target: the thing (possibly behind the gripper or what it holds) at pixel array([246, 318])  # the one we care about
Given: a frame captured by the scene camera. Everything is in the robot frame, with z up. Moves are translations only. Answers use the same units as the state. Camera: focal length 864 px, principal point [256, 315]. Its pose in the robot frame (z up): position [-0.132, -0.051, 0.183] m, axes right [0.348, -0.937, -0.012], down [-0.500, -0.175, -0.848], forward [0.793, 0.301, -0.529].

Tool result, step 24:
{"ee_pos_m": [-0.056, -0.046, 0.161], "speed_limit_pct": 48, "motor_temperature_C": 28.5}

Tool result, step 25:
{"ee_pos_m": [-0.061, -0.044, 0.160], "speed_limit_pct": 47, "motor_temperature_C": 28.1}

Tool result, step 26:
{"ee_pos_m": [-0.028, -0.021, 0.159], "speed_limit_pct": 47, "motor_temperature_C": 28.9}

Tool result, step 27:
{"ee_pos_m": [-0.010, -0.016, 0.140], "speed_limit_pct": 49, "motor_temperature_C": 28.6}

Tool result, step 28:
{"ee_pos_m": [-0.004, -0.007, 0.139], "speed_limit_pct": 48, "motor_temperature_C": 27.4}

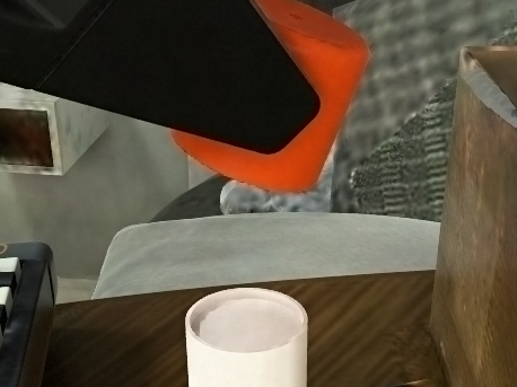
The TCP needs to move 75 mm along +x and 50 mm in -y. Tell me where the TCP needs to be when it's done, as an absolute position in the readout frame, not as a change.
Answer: [0.071, -0.057, 0.139]
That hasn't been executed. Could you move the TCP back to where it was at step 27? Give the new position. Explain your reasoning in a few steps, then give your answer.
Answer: Now at [-0.004, -0.007, 0.139]
Move by [-0.006, -0.009, 0.001]
x: -0.004 - 0.006 = -0.010
y: -0.007 - 0.009 = -0.016
z: 0.139 + 0.001 = 0.140
Answer: [-0.010, -0.016, 0.140]
